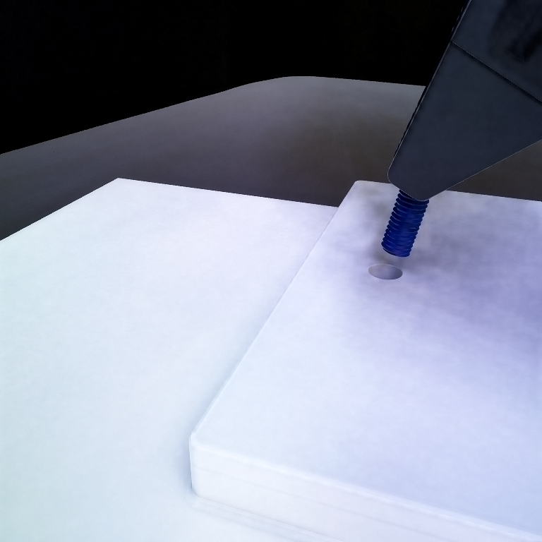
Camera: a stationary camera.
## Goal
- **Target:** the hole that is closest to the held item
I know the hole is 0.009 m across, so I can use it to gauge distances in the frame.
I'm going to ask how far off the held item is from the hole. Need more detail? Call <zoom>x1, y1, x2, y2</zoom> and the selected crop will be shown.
<zoom>320, 200, 440, 320</zoom>
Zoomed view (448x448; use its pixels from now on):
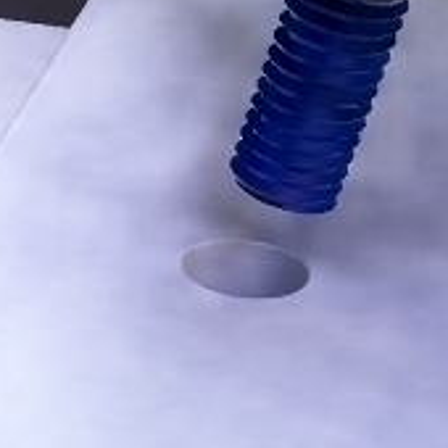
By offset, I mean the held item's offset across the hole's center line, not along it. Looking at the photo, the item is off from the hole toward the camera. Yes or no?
No
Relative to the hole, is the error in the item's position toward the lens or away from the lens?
Away from the lens
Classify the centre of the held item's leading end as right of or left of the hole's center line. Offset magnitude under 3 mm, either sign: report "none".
none
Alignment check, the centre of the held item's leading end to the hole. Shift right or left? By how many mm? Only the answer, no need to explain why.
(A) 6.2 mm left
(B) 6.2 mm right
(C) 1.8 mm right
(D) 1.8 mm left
D
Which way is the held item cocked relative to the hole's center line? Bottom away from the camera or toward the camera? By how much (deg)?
0°
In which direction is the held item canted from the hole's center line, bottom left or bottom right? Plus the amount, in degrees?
11° left
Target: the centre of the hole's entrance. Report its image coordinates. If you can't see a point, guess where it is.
[245, 267]
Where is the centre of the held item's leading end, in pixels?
[281, 186]
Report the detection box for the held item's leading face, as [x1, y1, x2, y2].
[227, 158, 336, 214]
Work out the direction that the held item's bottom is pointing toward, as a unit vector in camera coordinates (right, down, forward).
[-0.19, 0.84, 0.50]
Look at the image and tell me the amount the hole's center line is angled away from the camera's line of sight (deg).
63
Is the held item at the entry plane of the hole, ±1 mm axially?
No
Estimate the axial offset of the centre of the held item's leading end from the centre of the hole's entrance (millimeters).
5.7
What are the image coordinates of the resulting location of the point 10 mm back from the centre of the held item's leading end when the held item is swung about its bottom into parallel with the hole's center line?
[298, 56]
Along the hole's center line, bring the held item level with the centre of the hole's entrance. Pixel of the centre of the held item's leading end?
[272, 256]
